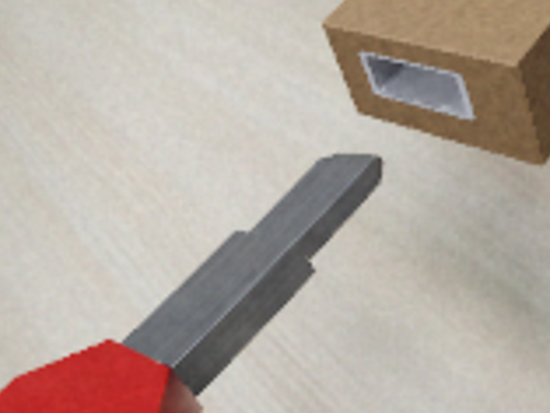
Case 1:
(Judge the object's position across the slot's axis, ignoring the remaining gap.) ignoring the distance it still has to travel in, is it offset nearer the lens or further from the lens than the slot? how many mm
further from the lens, 14.8 mm

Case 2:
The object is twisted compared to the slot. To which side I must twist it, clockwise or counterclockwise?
Clockwise

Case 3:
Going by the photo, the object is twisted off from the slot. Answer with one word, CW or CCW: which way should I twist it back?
CW

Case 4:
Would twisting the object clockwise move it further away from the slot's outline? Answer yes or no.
No
